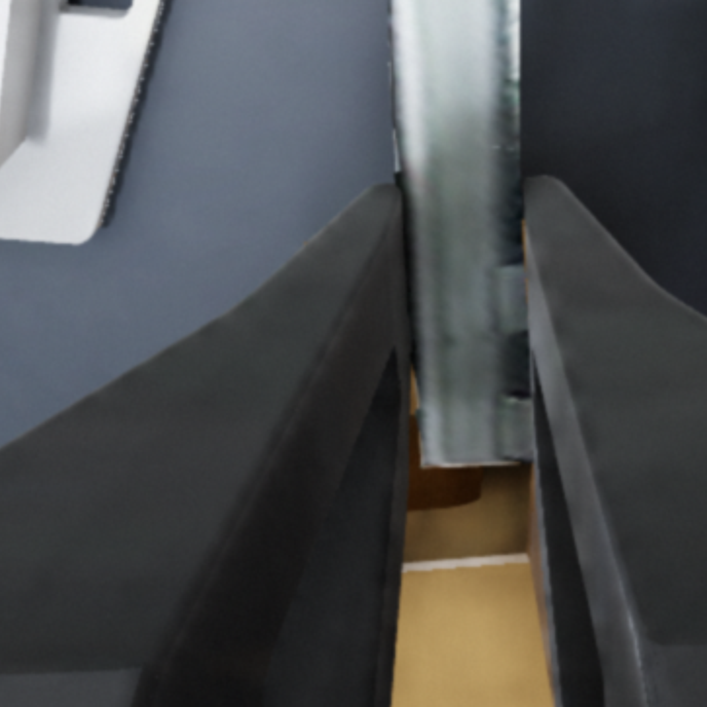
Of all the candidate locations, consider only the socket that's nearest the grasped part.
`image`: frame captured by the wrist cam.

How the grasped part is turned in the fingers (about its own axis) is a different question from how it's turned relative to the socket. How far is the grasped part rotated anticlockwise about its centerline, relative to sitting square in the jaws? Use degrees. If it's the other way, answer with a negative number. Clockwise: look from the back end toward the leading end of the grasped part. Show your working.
Across its leading end, its midline runs from [420, 436] to [532, 430]
Square in the fingers, that would run from [420, 435] to [532, 431]
So it's rolled about 2° anticlockwise
Answer: 2

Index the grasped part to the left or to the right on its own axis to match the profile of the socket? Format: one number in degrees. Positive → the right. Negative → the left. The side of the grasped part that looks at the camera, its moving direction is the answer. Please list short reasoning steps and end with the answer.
Across its leading end, its midline runs from [420, 436] to [532, 430]
Matched to the socket, that would run from [420, 433] to [532, 433]
So it's rolled about 6° to the right
Answer: -6

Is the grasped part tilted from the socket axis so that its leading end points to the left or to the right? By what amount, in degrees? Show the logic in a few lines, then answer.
Leading end at [476, 433]
30 mm back along its center line: [464, 121]
If it were straight, that would be at [427, 132]
The difference has a component of 39.1 px to the right
At about 11.39 px/mm, that's 39.1 / 11.39 = 3.4 mm
Its back end leans asin(3.4 / 30) = 7° that way, so its leading end points to the left
Answer: 7° left

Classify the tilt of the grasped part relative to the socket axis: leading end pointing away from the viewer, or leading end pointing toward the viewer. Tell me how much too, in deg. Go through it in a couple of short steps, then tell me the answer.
If it were straight, the grasped part would be seen about 55° from end-on
It's seen about 58° from end-on
Its back end leans 58 - 55 = 3° away from the viewer, so its leading end points toward the viewer
Answer: 3° toward
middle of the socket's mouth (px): [417, 459]
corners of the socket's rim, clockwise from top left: [363, 418], [490, 407], [479, 505], [338, 517]
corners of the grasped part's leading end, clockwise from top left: [421, 400], [529, 395], [536, 469], [418, 475]
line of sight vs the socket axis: 55°
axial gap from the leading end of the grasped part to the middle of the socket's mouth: 1.8 mm
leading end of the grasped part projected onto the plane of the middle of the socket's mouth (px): [479, 450]
